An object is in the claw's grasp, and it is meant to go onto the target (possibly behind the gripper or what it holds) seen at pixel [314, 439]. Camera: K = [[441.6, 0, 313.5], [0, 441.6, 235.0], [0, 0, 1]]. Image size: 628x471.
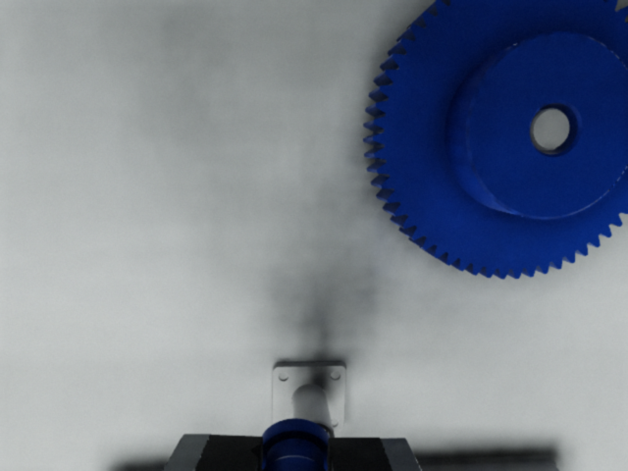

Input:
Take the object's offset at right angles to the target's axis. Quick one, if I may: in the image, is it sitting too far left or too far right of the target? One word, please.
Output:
left

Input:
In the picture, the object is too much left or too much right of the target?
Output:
Too much left

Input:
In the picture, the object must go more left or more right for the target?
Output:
More right

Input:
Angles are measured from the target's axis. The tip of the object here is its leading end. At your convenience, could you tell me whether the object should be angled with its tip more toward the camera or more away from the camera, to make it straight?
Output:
Away

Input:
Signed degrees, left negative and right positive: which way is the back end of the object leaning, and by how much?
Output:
-5.3°

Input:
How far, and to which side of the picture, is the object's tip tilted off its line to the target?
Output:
5.3° to the right

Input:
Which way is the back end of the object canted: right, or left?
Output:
It's canted left.
